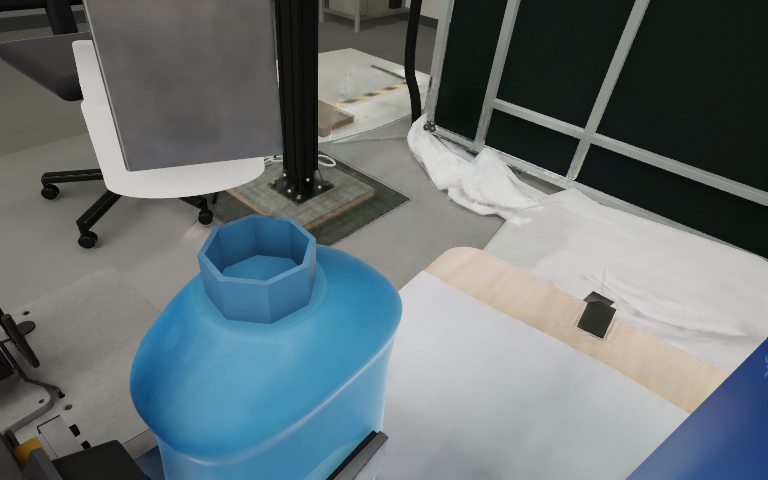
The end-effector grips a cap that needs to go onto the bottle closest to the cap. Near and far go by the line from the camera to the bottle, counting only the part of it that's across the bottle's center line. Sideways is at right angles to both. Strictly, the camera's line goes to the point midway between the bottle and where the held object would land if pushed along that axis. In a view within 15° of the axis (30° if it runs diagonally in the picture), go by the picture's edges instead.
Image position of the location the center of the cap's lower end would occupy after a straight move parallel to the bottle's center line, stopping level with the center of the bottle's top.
[201, 231]
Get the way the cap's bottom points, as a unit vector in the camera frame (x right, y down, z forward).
[0.00, 0.90, 0.43]
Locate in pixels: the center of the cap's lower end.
[189, 172]
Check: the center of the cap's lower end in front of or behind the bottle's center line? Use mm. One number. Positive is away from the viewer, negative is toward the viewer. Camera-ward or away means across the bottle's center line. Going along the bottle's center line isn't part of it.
9
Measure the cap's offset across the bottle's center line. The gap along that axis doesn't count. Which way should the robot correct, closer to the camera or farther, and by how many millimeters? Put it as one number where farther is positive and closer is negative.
-9 mm
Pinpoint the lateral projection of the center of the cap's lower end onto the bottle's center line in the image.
[253, 188]
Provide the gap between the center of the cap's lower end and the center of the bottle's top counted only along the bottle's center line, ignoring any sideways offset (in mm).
16 mm
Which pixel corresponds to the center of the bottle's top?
[259, 246]
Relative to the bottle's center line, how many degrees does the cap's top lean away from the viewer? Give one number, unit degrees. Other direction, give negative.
13
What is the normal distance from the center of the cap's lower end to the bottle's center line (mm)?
15 mm
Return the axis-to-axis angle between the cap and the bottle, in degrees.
13 degrees
